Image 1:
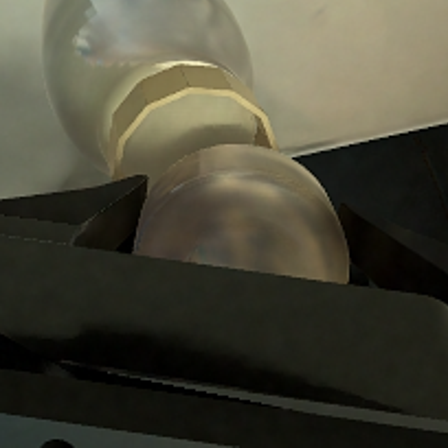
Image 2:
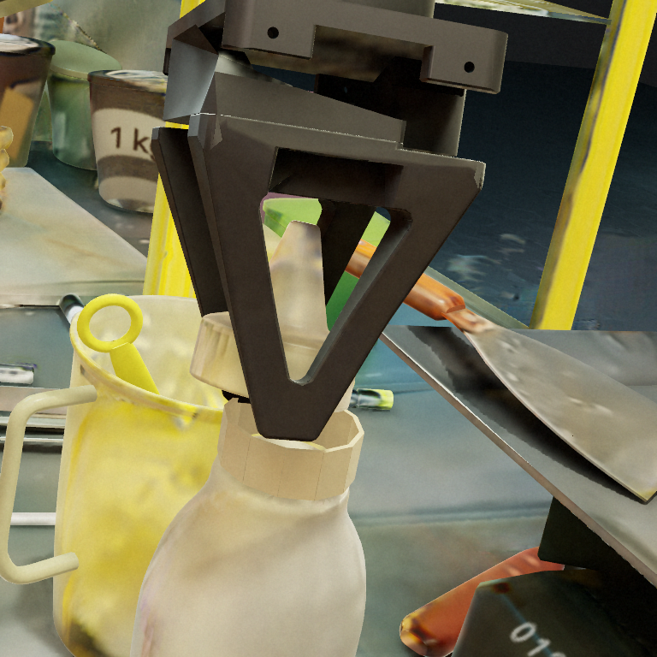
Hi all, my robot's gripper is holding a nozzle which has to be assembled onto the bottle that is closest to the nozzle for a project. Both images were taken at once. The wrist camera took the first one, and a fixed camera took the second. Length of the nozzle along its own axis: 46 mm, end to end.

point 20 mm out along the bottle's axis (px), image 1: (215, 212)

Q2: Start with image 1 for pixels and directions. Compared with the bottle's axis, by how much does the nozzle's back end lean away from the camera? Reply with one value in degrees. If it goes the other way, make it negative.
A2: -12
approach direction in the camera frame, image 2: [-0.18, 0.92, 0.35]
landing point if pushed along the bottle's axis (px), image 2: (262, 430)
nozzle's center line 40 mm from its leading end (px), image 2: (297, 244)
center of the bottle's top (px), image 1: (197, 165)
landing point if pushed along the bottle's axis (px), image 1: (226, 205)

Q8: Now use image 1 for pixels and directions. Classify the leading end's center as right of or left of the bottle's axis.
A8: right

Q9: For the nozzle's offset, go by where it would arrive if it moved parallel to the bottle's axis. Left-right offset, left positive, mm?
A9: -2.7 mm
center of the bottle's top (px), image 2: (294, 418)
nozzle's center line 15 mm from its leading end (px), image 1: (235, 267)

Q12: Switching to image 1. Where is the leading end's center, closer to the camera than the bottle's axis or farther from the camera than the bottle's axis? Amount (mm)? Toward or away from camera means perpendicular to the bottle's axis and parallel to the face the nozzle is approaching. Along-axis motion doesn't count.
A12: farther, 13.2 mm

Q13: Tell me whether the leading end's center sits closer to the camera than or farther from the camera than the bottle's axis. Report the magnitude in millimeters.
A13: farther, 13.2 mm
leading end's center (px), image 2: (268, 393)
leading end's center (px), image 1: (237, 232)
